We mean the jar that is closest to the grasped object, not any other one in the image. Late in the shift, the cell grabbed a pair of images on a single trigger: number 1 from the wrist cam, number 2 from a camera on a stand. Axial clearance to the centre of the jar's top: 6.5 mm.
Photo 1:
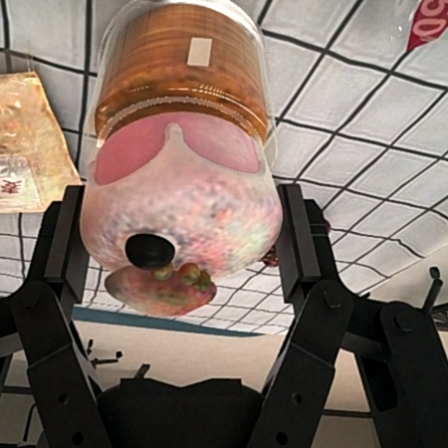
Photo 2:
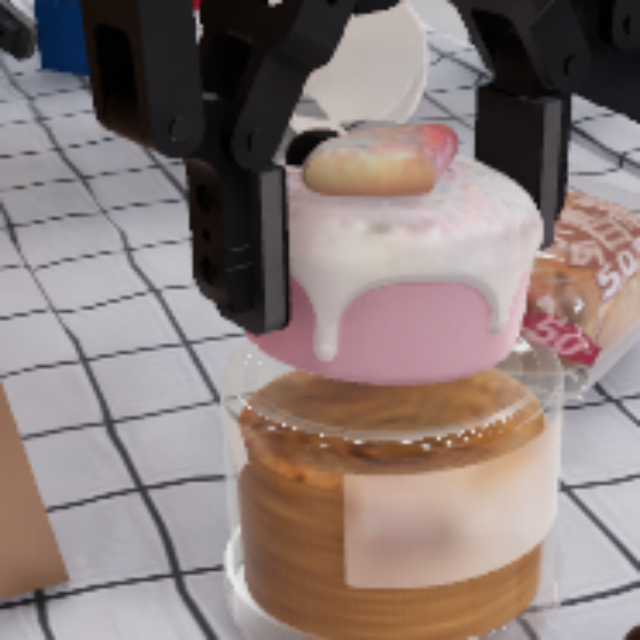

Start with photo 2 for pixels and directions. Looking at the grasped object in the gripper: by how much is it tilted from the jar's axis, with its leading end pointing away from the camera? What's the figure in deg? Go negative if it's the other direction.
-3
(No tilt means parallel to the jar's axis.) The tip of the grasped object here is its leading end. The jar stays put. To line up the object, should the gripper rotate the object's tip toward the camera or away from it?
Rotate the tip 3° away from the camera.
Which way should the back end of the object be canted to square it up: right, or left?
It should be canted left.
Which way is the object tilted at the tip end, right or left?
Left
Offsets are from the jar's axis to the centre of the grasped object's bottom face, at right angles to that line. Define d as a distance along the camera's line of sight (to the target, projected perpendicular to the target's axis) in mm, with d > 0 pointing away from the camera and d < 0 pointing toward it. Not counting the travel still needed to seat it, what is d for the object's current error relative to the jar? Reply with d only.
3.9
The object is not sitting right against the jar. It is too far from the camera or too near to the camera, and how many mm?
Too far from the camera, by 3.9 mm.
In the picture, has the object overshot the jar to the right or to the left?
It has overshot to the left.
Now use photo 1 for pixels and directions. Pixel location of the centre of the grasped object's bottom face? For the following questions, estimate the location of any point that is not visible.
(180, 167)
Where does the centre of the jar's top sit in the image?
(179, 162)
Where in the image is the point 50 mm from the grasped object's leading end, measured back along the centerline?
(191, 287)
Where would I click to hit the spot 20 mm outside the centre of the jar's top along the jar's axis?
(177, 201)
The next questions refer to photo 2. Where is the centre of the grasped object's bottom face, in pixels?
(379, 333)
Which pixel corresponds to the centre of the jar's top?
(388, 364)
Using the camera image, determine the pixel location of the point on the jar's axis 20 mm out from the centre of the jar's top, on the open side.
(387, 286)
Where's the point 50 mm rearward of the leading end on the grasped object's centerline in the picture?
(396, 124)
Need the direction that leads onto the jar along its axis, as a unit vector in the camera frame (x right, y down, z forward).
[0.07, 0.86, 0.51]
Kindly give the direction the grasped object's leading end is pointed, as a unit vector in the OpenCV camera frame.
[-0.02, 0.88, 0.48]
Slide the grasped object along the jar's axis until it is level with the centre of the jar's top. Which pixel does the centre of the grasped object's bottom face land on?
(379, 358)
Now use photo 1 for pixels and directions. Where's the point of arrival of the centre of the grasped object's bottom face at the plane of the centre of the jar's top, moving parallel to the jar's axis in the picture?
(180, 155)
